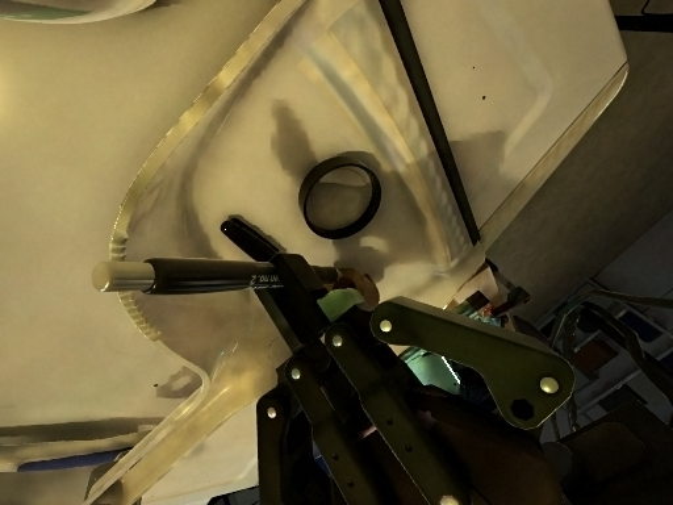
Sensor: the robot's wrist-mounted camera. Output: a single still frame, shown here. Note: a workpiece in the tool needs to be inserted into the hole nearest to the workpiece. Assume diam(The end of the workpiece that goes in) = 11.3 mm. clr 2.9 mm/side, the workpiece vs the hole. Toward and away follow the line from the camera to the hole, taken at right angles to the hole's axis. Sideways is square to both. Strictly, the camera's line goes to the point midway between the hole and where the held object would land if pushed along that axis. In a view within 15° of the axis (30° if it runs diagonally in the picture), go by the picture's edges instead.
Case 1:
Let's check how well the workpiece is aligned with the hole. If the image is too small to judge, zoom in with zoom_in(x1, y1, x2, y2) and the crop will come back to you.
zoom_in(280, 200, 420, 340)
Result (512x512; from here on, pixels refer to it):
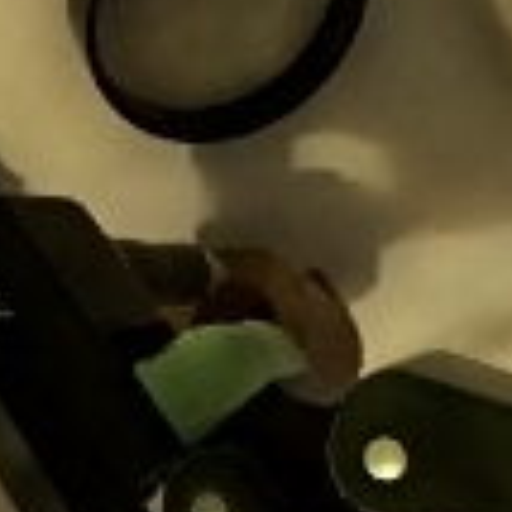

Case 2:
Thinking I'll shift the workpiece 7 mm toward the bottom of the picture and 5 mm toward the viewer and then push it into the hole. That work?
No. Swing the workpiece's tail end 11.3° toward the top of the picture and 6.3° away from the viewer, pivoting on its leading end. Then make that move, and guide it straight in.
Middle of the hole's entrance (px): (232, 323)
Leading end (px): (222, 273)
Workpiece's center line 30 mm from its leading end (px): (155, 274)
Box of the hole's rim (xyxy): [191, 280, 274, 367]
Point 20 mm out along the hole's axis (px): (191, 302)
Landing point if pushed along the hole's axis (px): (228, 277)
